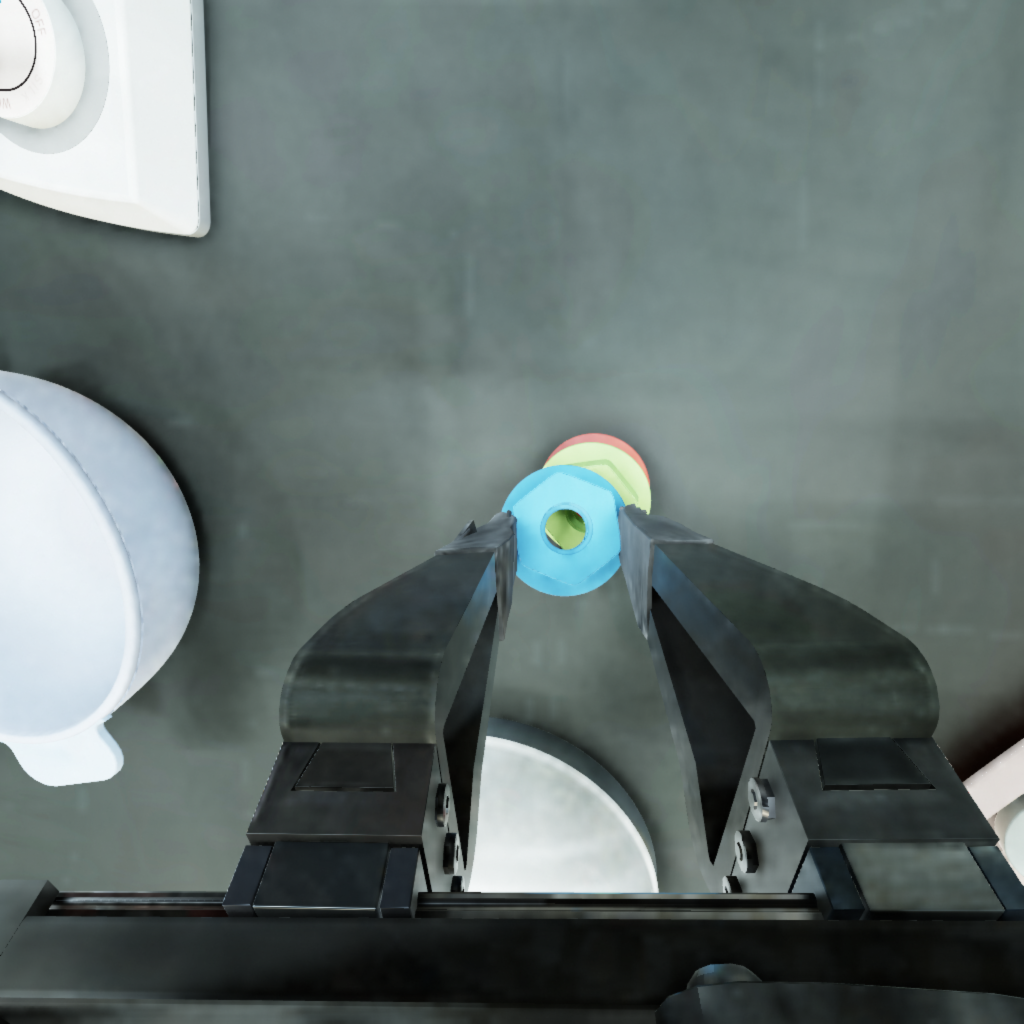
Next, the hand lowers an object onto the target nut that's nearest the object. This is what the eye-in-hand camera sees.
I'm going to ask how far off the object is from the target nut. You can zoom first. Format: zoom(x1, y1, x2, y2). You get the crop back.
zoom(450, 400, 680, 630)
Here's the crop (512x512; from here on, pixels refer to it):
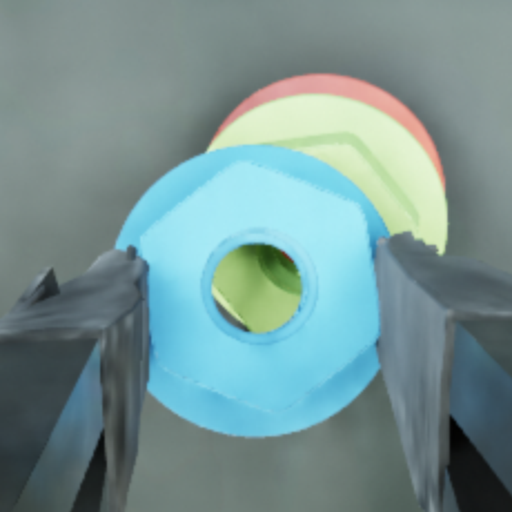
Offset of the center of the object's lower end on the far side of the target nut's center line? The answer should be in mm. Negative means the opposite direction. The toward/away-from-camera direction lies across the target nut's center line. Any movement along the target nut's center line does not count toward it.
4.2
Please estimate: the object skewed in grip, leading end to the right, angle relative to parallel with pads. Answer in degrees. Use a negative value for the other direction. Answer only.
0
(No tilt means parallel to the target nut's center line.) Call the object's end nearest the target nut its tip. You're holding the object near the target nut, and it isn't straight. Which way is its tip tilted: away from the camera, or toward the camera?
away
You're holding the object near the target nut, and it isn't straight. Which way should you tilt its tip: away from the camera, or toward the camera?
toward
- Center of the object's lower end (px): (253, 290)
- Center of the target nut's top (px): (306, 248)
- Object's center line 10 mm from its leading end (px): (258, 287)
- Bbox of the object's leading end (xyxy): [109, 146, 399, 435]
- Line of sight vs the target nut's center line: 16 deg
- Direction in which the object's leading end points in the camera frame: [0.04, 0.06, 1.00]
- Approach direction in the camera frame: [0.21, -0.27, 0.94]
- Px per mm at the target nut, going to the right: 8.2
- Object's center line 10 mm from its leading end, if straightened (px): (242, 317)
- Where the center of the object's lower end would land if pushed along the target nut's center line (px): (263, 267)
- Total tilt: 22 deg
